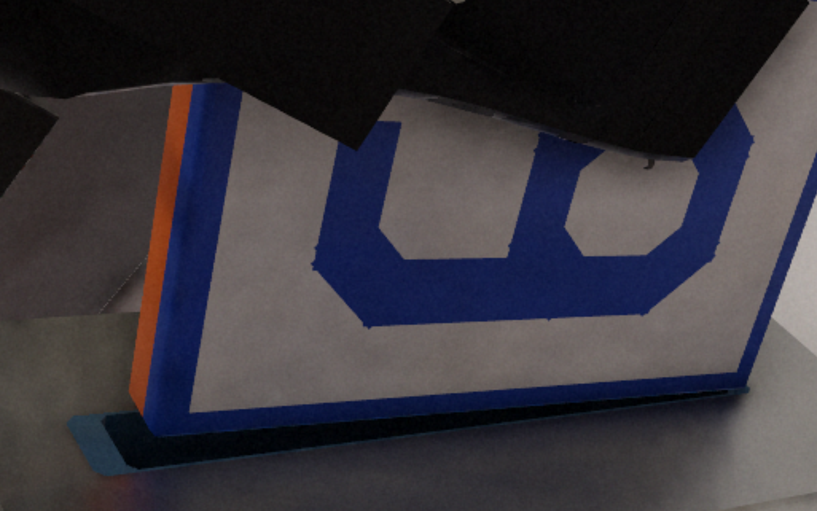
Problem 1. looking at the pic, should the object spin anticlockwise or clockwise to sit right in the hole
anticlockwise
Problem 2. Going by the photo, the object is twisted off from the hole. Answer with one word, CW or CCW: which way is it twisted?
CW
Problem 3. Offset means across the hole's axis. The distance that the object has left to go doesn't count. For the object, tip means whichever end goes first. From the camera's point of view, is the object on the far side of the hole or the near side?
The far side
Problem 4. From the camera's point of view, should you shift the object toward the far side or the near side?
The near side
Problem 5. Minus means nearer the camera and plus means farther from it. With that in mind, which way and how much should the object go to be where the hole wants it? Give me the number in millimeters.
-2.4 mm
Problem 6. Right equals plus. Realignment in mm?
-1.6 mm
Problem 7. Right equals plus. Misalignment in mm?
1.6 mm
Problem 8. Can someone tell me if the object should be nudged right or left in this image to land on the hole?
It should be nudged left.
